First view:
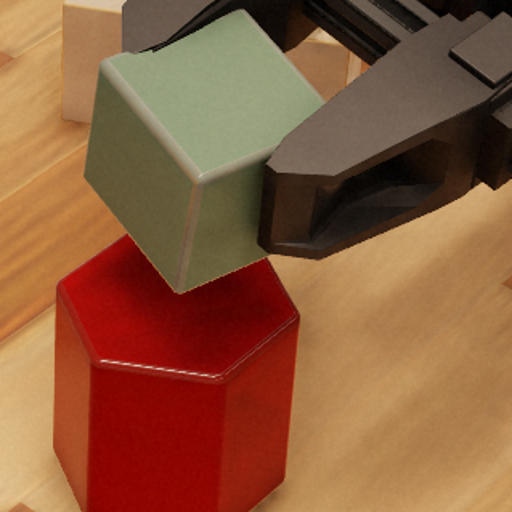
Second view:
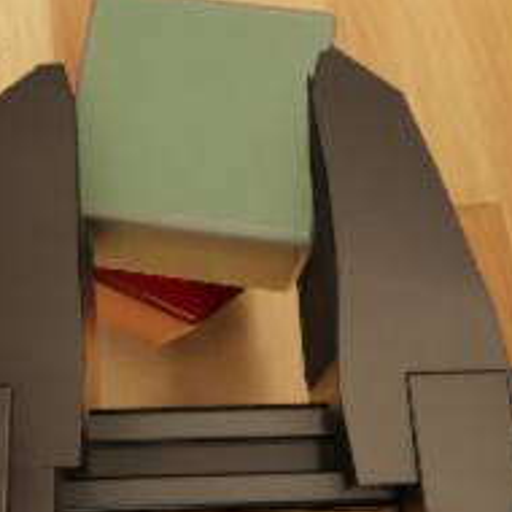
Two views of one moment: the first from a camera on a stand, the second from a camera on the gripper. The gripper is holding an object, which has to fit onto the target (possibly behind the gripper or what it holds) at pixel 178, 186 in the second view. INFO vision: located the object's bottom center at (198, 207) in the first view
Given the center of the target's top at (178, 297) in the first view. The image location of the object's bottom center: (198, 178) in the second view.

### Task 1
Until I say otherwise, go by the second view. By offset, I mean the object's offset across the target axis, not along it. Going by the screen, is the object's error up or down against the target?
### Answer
The error is down on the screen.
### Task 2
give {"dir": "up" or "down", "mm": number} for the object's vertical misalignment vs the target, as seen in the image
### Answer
{"dir": "down", "mm": 3.5}
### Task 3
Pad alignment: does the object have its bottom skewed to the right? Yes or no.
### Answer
yes
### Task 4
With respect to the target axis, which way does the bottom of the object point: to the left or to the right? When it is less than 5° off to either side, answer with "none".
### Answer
right
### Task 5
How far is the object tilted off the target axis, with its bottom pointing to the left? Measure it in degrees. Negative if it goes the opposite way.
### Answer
-10
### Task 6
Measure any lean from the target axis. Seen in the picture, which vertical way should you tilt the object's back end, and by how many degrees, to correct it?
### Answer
Down, 2°
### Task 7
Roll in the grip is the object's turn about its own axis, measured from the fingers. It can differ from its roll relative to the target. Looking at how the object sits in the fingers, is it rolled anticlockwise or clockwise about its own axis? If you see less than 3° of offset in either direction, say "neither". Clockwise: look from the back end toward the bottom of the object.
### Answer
clockwise
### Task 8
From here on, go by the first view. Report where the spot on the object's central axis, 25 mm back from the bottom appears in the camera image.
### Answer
(221, 105)
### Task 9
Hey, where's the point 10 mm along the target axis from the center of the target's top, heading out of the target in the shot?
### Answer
(181, 253)
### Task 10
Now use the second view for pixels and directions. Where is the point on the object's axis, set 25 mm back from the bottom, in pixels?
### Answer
(195, 116)
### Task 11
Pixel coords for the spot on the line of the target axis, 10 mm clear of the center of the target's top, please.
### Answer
(189, 169)
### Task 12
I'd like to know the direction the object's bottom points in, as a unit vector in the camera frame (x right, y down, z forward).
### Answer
[0.04, 0.38, 0.92]
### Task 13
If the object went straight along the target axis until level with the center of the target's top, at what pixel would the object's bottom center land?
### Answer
(178, 208)
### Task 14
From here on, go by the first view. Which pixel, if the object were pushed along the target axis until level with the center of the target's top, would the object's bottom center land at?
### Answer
(194, 289)
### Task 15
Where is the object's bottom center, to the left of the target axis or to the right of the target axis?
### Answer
right
